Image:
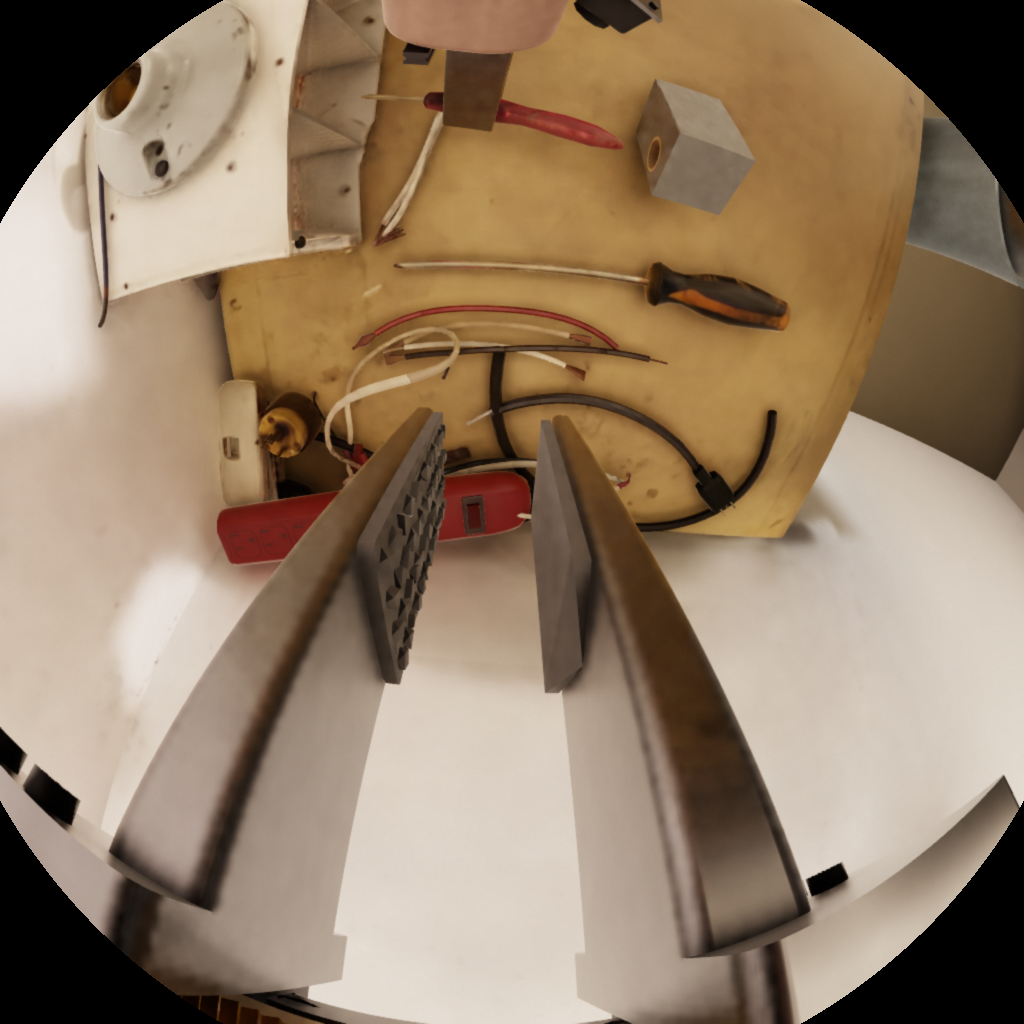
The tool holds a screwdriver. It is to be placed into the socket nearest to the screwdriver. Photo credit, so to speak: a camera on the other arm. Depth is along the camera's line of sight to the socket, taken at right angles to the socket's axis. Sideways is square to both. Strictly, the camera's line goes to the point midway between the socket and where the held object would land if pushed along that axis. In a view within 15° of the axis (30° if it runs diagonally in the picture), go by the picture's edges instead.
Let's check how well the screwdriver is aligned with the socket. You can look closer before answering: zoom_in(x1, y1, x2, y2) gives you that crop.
zoom_in(510, 80, 700, 270)
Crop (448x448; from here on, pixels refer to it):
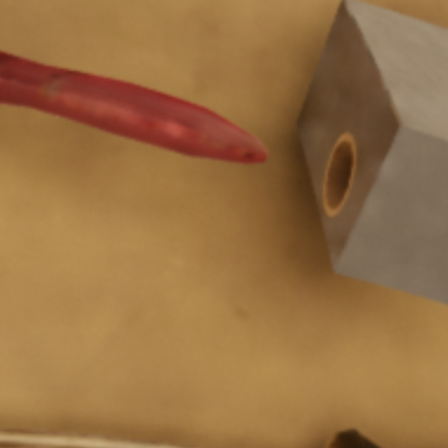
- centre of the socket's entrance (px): (338, 174)
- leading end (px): (265, 156)
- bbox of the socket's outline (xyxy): [325, 139, 352, 210]
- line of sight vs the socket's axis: 74°
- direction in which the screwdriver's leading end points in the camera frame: [0.97, 0.11, 0.22]
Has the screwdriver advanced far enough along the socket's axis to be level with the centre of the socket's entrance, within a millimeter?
no
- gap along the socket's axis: 18 mm
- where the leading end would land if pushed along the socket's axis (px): (338, 174)
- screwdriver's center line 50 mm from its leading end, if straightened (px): (51, 122)
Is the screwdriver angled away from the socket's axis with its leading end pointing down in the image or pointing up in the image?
down
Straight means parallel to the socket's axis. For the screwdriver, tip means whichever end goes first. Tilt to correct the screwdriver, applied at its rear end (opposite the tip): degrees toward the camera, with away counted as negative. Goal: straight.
-4°
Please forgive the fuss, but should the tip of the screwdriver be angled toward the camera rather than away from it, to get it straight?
Yes
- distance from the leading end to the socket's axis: 0 mm
